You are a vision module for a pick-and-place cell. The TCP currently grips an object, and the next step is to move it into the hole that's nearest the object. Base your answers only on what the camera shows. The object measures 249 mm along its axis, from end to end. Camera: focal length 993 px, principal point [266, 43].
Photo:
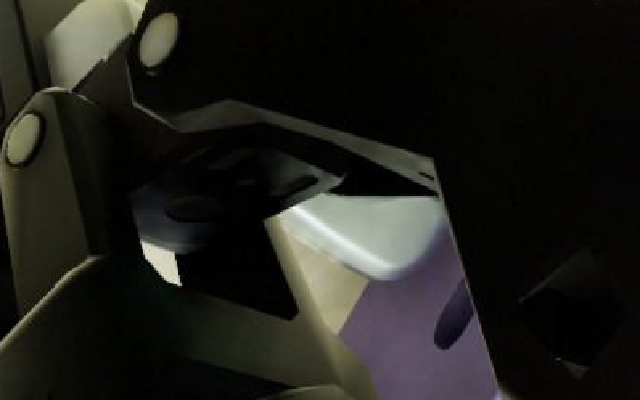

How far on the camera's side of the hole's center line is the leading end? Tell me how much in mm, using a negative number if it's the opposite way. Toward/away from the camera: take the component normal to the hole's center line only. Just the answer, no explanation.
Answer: -3.9

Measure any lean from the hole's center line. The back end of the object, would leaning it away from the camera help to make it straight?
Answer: Yes

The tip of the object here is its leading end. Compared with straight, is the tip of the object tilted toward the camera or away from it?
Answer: The tip is tilted 2° away from the camera.

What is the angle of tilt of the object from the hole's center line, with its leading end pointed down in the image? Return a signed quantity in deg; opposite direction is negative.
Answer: -1

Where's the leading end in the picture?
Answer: [437, 239]

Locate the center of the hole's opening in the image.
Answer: [470, 290]

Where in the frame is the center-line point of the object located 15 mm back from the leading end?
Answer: [389, 215]

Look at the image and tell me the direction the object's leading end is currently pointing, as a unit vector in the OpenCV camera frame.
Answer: [0.70, 0.41, 0.58]

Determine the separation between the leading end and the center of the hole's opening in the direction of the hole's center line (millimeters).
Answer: 10.5

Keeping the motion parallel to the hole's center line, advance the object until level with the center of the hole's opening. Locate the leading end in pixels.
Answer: [469, 256]
